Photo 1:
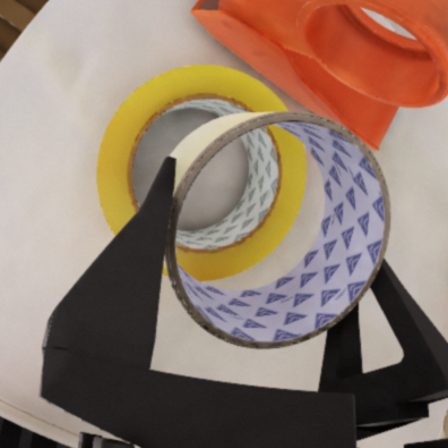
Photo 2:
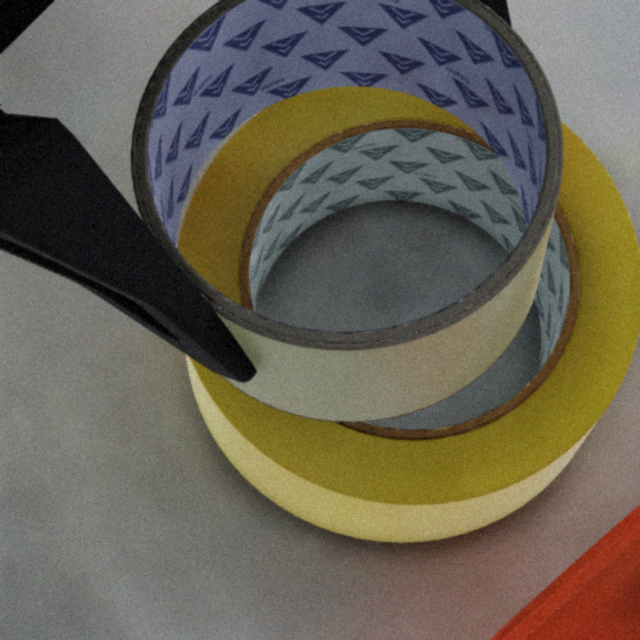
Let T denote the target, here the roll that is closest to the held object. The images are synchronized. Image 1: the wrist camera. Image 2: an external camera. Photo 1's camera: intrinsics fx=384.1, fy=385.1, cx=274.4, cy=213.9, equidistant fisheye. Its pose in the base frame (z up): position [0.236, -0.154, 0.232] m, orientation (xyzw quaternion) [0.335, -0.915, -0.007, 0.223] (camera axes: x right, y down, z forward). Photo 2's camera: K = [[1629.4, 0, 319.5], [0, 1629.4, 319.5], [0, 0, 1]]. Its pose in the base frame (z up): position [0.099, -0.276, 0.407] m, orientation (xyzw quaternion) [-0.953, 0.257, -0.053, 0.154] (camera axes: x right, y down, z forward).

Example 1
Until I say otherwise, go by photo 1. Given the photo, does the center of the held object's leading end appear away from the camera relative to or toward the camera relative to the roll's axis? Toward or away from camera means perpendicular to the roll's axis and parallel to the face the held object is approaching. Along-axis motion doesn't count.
away
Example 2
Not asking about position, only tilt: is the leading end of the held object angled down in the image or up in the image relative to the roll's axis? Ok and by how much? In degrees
4.2° up
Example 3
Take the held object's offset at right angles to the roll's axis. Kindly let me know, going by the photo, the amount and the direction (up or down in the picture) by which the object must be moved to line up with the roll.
Up, 9 mm
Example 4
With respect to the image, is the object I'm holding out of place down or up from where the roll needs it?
down
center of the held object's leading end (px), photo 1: (247, 209)
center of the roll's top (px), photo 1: (208, 174)
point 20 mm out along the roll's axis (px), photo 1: (219, 177)
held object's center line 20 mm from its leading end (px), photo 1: (264, 221)
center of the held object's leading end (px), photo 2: (351, 241)
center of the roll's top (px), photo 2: (409, 273)
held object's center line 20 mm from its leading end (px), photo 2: (349, 201)
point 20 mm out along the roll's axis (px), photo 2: (416, 242)
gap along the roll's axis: 33 mm
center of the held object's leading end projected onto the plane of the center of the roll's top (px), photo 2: (345, 291)
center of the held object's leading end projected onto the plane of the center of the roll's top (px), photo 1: (226, 199)
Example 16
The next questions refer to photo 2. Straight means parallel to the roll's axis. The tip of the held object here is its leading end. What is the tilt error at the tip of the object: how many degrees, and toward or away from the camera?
1.8° toward the camera
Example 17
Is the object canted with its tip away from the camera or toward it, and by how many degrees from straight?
Tip toward the camera, 1.8°
